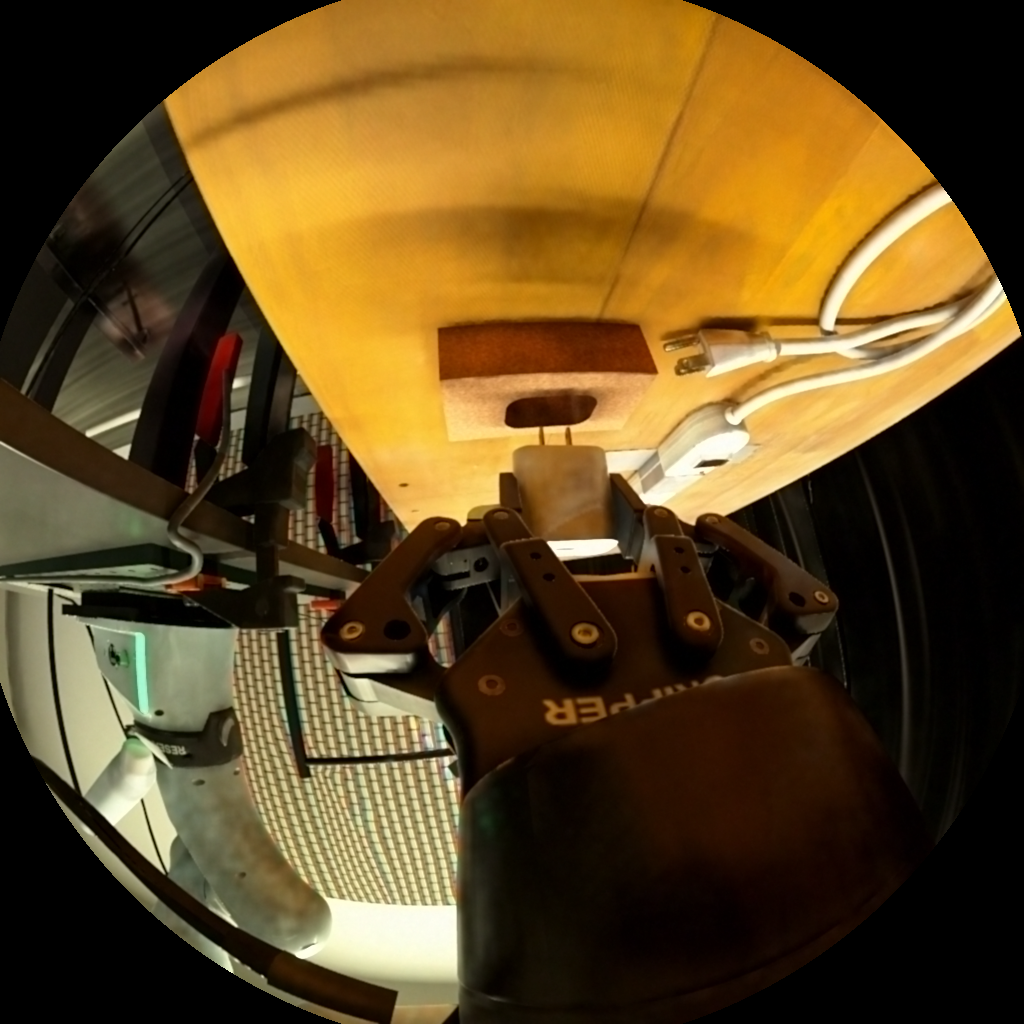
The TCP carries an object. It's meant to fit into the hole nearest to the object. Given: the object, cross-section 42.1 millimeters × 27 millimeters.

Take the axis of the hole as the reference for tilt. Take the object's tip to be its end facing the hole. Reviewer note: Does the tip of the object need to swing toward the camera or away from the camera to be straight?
The tip needs to swing 4° toward the camera.
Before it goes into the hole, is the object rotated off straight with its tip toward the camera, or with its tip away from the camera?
It's rotated with its tip away from the camera.
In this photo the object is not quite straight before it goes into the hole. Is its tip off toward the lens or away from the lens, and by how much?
Away from the lens, 4°
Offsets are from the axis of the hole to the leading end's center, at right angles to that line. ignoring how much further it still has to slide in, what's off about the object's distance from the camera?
it's too far
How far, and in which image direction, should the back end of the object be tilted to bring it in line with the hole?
4° to the right
